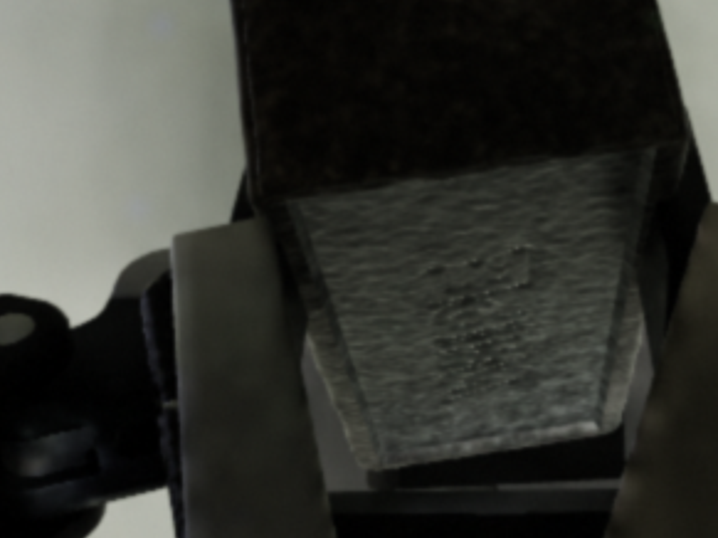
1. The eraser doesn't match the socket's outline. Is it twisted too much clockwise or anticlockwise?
anticlockwise

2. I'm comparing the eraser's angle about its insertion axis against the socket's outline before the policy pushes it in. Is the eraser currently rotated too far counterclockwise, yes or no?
Yes.

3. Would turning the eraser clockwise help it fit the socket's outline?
Yes.

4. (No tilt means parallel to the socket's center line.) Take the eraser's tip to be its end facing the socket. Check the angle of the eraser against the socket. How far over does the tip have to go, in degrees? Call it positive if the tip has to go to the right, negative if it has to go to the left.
+9°

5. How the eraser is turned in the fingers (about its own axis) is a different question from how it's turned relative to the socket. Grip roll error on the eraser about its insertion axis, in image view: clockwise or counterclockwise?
counterclockwise

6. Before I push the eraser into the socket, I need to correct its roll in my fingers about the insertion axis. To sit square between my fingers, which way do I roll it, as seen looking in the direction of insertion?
Clockwise
